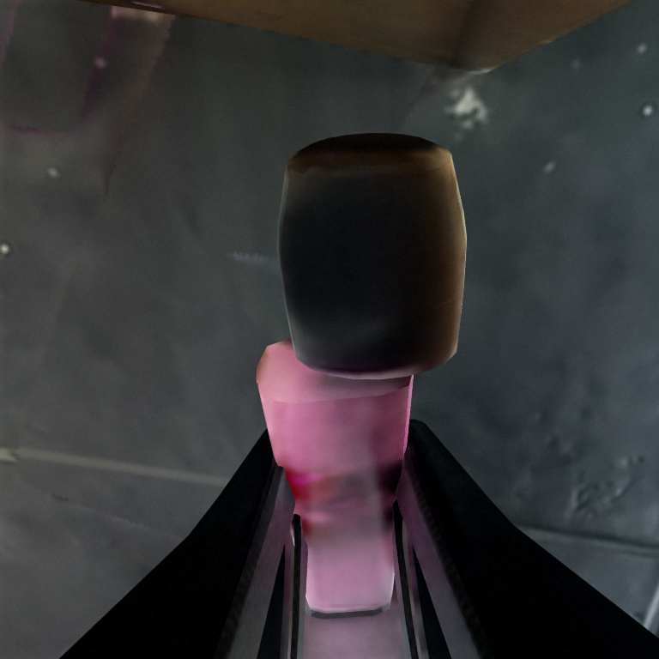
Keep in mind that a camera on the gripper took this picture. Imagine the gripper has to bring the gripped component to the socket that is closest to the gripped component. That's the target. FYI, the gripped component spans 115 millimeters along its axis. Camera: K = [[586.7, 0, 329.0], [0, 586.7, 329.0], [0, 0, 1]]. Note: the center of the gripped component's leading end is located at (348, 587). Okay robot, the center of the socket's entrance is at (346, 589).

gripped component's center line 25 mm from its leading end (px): (345, 546)
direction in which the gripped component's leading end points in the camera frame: [0.05, 0.67, 0.74]
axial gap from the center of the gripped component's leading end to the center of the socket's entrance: 0.11 cm
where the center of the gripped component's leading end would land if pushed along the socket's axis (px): (348, 589)
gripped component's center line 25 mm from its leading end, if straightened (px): (347, 538)
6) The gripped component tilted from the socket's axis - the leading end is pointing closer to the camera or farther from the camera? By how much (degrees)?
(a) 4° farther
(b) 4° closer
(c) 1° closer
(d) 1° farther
a
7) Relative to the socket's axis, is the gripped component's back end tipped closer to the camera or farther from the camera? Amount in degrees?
4° closer
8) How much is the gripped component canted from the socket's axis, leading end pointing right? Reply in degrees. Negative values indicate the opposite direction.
1
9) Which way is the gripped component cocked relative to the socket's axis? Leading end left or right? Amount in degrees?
1° right
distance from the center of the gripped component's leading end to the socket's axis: 0.06 cm
